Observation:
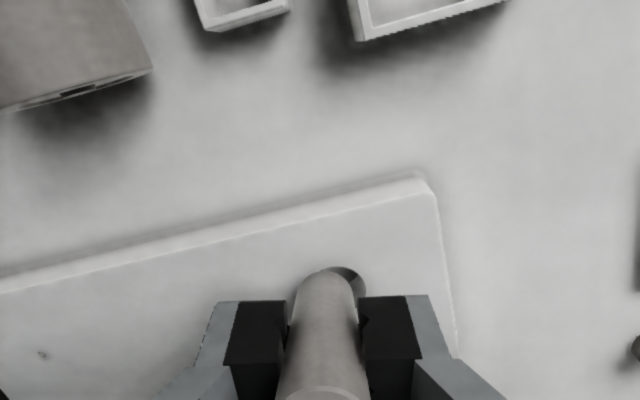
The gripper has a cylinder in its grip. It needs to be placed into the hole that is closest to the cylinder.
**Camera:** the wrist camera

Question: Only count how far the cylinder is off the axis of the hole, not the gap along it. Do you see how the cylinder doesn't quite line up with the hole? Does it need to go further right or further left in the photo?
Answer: It needs to go further right.
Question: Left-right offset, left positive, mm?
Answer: 3.4 mm
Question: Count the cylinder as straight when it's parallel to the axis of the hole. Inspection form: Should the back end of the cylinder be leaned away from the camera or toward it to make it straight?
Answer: The back end should be leaned 14.6° away from the camera.
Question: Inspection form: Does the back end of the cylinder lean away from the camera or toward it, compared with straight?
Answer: The back end leans 14.6° toward the camera.
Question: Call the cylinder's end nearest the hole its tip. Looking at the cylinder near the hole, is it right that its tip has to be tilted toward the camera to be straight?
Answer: Yes
